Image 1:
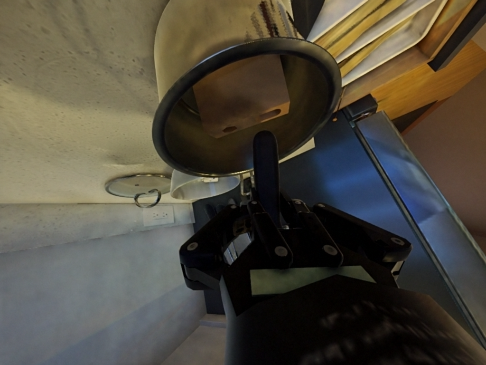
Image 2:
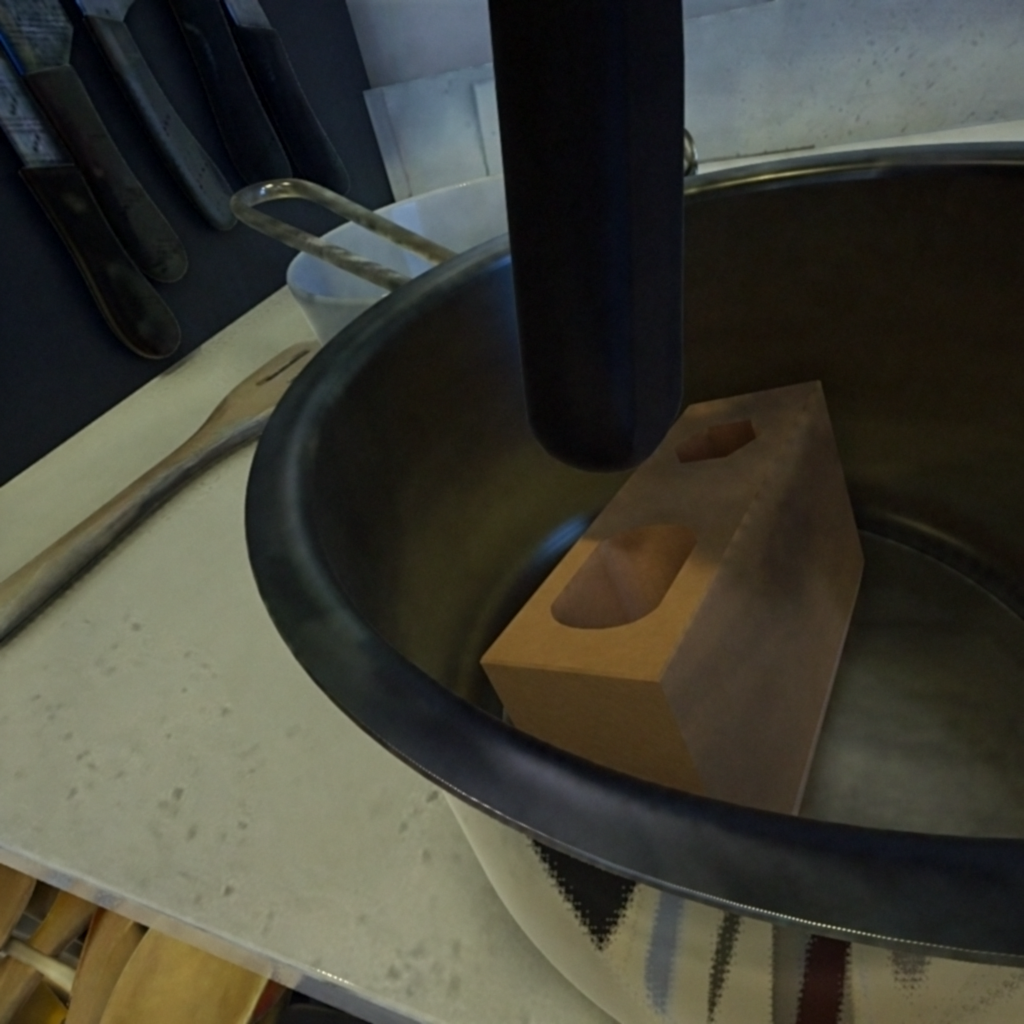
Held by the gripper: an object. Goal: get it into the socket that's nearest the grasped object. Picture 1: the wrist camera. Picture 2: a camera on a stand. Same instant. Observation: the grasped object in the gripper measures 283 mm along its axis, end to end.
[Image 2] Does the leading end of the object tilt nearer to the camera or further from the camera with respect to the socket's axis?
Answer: Further
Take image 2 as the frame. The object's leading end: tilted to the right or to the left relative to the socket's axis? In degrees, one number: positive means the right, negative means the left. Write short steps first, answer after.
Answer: Leading end at (609, 468)
50 mm back along its center line: (588, 151)
If it were straight, that would be at (496, 180)
The difference has a component of 96.2 px to the right
At about 6.89 px/mm, that's 96.2 / 6.89 = 14.0 mm
Its rear end leans asin(14.0 / 50) = 16° that way, so its leading end points to the left
So: -16
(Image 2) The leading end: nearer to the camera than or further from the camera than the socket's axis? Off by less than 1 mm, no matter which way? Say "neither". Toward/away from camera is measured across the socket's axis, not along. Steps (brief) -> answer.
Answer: Image 2: leading end at (609, 468), socket at (624, 572)
Image 1: leading end at (263, 131), socket at (268, 115)
Let g be the gap along the axis, d the offset away from image 2's camera, and s the offset to the right in image 2
s ≈ 4.4 mm
In image 2 it looks 18.1 mm out along the axis: 0.87 g + 0.5 d - 0.01 s = 18.1
In image 1 it looks -9.6 mm across the axis (right is positive): -0.81 d - 0.58 s = -9.6
Solving: g = 15.9 mm, d = 8.7 mm
So: Further
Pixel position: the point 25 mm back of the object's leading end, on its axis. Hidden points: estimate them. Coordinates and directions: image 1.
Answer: (265, 151)
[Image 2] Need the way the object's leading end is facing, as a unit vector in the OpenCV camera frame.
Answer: [0.12, 0.90, 0.41]
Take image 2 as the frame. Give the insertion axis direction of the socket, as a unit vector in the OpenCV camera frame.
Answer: [0.40, 0.85, 0.36]
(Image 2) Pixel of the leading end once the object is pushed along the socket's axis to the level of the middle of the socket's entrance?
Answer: (638, 542)
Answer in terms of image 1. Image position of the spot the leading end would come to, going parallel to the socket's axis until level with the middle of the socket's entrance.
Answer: (260, 118)
